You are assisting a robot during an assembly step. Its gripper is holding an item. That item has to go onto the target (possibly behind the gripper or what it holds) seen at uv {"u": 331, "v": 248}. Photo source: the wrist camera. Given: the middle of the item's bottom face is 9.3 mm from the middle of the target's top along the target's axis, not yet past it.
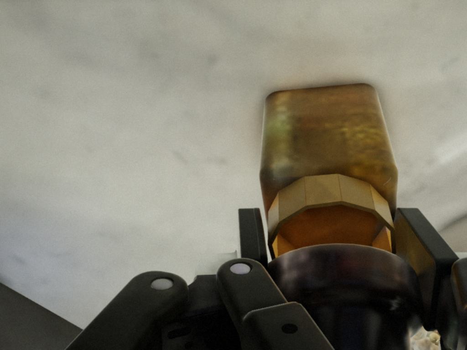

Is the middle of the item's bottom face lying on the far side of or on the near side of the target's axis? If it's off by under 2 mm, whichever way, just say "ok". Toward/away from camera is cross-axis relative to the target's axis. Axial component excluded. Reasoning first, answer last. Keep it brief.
Leading end at (334, 279), target at (331, 248)
Gap along the axis ≈ 9.3 mm
Pushed straight on, it lands at (332, 256)
Its miss has a component of 7.5 px to the far side
Scale that way ≈ 2.24 px/mm
Offset = 7.5 / 2.24 = 3.3 mm
=> far side
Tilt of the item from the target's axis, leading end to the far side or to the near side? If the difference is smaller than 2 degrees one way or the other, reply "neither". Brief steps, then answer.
If it were straight, the item would be seen about 50° from end-on
It's seen about 61° from end-on
Its rear end leans 61 - 50 = 11° to the far side, so its leading end points to the near side
=> near side
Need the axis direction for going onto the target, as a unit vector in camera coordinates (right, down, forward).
[0.06, -0.62, 0.78]
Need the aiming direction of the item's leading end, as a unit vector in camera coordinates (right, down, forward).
[0.06, -0.76, 0.65]
